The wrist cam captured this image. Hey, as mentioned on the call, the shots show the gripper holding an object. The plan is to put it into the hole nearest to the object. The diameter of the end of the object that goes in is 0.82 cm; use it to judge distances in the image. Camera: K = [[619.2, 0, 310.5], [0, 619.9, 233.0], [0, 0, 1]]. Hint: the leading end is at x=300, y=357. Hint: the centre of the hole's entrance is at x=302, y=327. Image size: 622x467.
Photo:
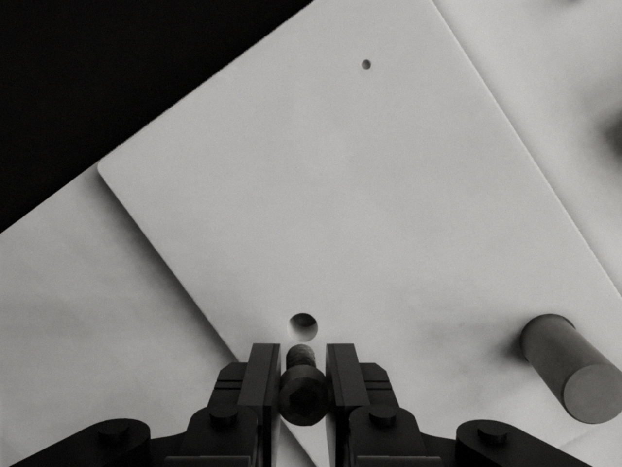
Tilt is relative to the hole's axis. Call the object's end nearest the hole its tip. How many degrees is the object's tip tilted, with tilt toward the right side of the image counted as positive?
-6°

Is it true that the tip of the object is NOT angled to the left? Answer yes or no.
no

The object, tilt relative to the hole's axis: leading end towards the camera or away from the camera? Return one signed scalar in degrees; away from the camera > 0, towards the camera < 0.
1

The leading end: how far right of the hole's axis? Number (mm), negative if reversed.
1.1

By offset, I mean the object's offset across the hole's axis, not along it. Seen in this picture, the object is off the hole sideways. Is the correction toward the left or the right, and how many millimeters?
Toward the left, 1.1 mm

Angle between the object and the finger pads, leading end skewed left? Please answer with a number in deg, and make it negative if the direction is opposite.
2

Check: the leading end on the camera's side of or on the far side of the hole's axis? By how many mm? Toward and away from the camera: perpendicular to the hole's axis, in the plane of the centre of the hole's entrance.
Far side, 4.4 mm

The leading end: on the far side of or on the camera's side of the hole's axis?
Far side

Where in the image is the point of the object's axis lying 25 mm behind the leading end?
x=303, y=396

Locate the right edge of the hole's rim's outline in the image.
x=317, y=330

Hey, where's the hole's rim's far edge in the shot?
x=299, y=341

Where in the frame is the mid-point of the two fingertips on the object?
x=303, y=392

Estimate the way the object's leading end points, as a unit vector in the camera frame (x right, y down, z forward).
[-0.04, -0.18, 0.98]

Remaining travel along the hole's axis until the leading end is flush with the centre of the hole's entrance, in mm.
12.4 mm

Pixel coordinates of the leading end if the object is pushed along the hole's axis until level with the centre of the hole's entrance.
x=303, y=342

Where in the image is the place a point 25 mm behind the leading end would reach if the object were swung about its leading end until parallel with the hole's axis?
x=293, y=396

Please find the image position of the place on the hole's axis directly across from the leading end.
x=299, y=342
